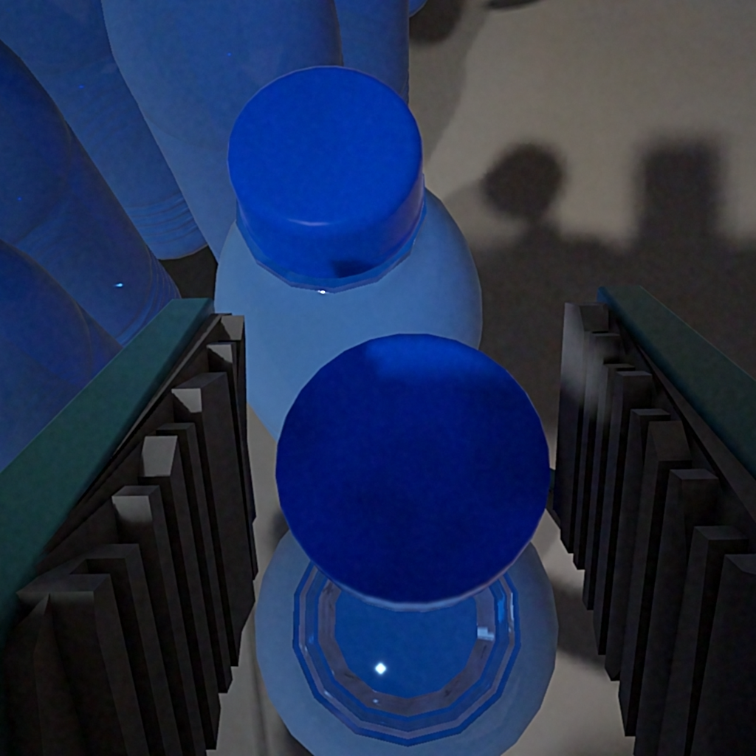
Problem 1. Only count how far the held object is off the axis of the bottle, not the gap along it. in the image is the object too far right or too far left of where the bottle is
too far right

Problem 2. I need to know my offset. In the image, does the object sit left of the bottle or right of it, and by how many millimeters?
Right of it, 0.7 mm

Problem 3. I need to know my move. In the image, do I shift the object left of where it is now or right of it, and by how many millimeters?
Left of it, 0.7 mm

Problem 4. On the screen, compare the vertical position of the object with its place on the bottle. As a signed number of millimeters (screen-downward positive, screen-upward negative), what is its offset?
-15.2 mm

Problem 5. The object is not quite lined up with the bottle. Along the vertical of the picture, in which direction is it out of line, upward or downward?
Upward
